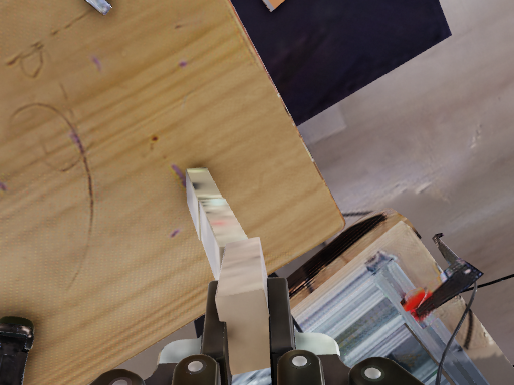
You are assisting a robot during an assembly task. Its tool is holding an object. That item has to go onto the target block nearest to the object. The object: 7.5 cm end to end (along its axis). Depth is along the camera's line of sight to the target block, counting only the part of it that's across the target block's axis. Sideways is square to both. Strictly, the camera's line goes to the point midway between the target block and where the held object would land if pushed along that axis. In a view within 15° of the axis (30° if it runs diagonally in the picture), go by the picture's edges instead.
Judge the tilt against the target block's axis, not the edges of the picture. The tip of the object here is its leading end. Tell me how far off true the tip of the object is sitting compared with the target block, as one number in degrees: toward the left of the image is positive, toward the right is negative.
-6°

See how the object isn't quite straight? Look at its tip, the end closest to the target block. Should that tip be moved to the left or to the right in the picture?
Left

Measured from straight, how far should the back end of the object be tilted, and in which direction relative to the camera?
13°, away from the camera

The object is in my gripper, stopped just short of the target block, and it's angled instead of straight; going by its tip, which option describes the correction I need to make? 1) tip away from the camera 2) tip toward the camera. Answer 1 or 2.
2

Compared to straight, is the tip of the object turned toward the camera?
No

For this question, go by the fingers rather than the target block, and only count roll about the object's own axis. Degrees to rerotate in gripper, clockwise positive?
+8°

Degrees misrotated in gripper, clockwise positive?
-8°

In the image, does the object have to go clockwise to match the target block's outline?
Yes.

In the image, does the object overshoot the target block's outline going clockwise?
No.

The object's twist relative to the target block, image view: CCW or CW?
CCW

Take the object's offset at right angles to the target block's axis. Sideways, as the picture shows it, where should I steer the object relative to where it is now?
Further left

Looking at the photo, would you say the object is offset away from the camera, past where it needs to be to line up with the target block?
No

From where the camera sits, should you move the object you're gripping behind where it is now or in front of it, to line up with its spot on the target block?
Behind
